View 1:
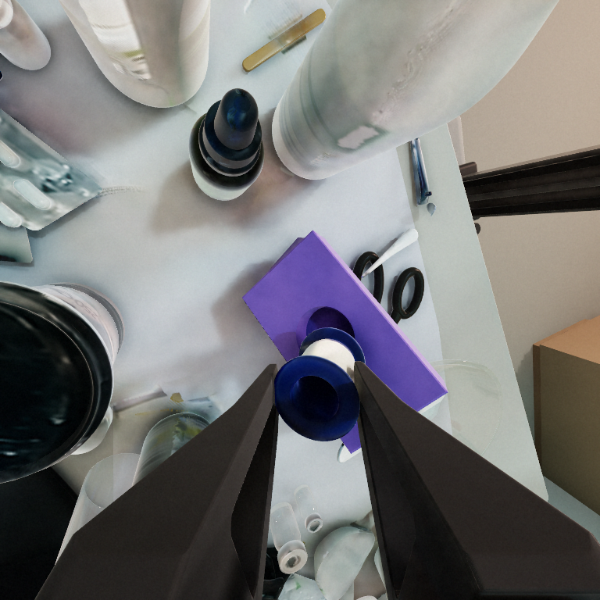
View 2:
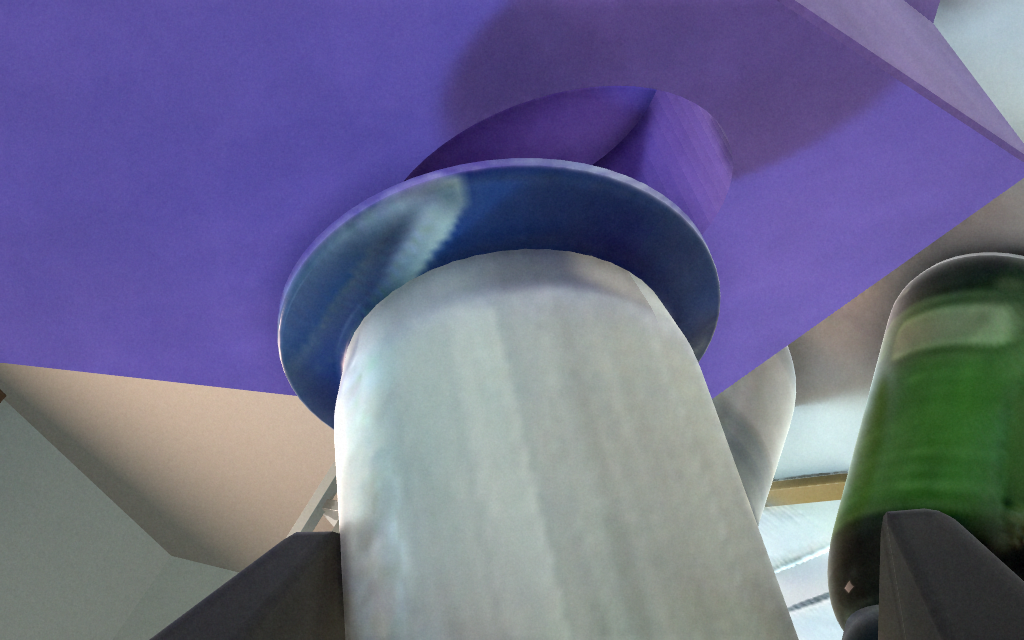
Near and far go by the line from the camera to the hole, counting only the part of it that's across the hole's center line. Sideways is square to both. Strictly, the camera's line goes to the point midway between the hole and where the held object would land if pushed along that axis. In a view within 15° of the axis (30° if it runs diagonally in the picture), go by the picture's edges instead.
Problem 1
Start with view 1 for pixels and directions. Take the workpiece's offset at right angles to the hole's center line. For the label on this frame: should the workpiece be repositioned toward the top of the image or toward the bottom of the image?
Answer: Top
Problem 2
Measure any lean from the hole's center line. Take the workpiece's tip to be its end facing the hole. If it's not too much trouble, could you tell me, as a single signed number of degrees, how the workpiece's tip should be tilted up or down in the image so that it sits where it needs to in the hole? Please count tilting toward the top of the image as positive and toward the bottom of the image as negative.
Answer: -11°
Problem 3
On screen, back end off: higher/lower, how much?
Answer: Lower, 11°
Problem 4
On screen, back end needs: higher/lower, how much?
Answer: Higher, 11°
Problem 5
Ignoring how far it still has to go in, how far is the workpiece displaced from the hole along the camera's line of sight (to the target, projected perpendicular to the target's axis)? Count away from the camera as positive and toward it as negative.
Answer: -2.0 mm
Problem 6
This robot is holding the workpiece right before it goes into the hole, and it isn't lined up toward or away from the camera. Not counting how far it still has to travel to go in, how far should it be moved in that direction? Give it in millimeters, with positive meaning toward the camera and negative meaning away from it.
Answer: -2.0 mm
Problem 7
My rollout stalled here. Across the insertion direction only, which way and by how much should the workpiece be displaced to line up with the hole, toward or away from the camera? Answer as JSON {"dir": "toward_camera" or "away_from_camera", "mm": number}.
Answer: {"dir": "away_from_camera", "mm": 2.0}
